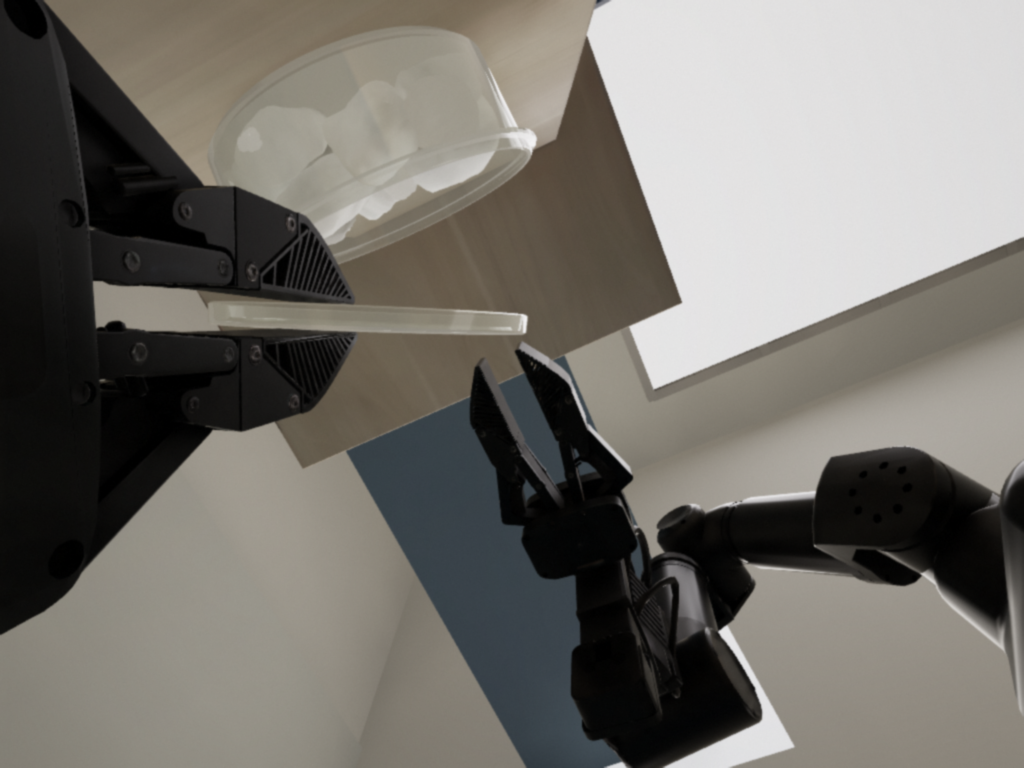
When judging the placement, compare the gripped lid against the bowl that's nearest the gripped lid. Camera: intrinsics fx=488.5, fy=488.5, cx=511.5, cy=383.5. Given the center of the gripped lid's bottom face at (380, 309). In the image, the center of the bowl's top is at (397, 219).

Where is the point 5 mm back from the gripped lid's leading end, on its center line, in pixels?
(379, 319)

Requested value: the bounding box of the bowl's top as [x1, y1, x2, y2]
[249, 145, 532, 282]

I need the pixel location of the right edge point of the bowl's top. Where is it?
(529, 161)

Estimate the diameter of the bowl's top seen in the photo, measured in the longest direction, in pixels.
309 px

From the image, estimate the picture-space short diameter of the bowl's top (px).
55 px

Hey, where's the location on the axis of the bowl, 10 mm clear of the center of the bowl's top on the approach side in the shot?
(406, 238)

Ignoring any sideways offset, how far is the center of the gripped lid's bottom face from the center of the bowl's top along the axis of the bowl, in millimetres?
35.9 mm

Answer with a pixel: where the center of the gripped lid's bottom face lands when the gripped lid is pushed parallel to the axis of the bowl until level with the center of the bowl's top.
(346, 245)

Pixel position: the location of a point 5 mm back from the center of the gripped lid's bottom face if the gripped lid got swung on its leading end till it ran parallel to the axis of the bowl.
(384, 318)

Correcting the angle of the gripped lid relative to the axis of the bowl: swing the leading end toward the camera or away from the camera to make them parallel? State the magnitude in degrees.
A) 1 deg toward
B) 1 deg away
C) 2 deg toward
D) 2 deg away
C

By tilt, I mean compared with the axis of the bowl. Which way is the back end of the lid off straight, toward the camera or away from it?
Toward the camera, by 2°.

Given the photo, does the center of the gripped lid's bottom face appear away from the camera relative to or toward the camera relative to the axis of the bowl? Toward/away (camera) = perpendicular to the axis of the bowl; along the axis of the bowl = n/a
away

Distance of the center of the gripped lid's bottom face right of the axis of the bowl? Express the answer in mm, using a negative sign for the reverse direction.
-28.4

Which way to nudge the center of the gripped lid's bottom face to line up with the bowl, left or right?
right
